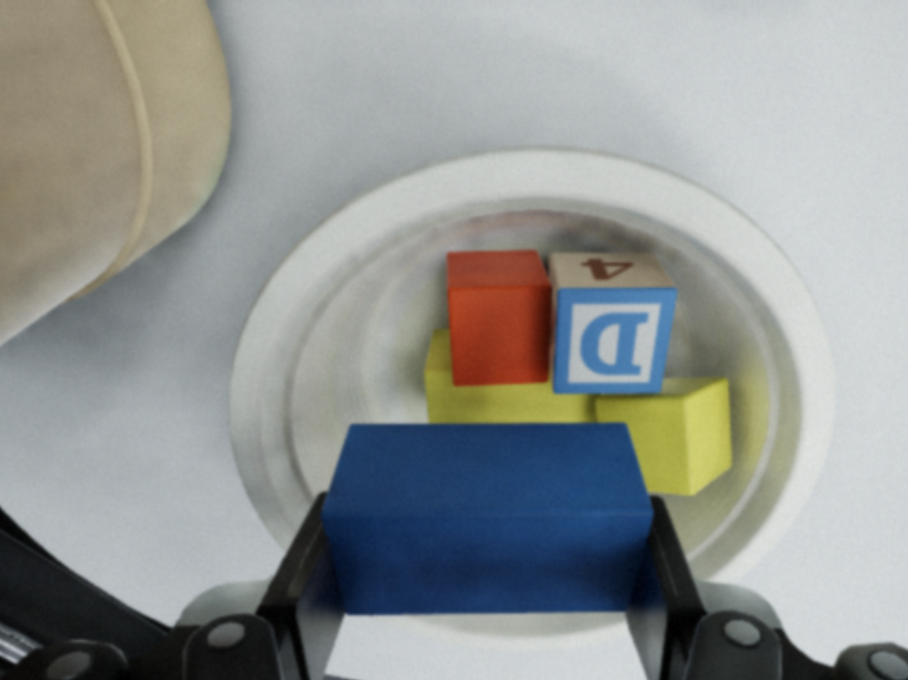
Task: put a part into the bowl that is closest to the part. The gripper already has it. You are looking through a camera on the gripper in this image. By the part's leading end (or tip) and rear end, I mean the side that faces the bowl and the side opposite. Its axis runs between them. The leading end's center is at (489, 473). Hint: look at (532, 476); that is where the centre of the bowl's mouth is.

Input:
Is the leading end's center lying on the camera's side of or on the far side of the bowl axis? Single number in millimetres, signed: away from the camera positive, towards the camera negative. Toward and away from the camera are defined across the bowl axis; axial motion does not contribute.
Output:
-16.6

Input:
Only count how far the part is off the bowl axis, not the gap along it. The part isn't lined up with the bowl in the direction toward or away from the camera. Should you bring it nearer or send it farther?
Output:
Farther

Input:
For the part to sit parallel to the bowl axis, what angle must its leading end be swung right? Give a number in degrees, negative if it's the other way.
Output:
1
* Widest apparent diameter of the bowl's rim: 541 px
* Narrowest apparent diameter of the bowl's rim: 437 px
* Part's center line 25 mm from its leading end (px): (489, 554)
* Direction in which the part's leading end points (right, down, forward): [-0.03, -0.63, 0.78]
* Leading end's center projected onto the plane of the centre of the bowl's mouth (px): (491, 424)
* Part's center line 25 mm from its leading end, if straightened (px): (487, 553)
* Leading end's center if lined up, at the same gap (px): (534, 526)
